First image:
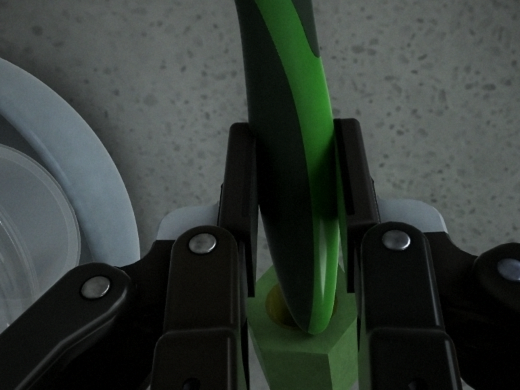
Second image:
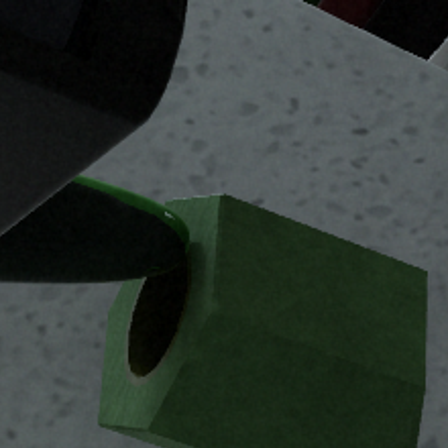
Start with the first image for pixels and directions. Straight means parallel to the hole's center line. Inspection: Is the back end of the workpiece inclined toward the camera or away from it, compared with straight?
The back end is inclined 16° away from the camera.
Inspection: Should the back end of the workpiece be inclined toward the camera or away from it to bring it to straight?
The back end should be inclined 16° toward the camera.
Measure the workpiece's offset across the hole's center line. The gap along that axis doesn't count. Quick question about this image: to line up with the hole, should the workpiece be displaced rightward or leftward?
It should be displaced leftward.
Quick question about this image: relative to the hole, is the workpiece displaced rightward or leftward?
It's displaced rightward.
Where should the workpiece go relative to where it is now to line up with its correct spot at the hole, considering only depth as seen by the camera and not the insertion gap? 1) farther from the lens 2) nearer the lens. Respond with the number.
1
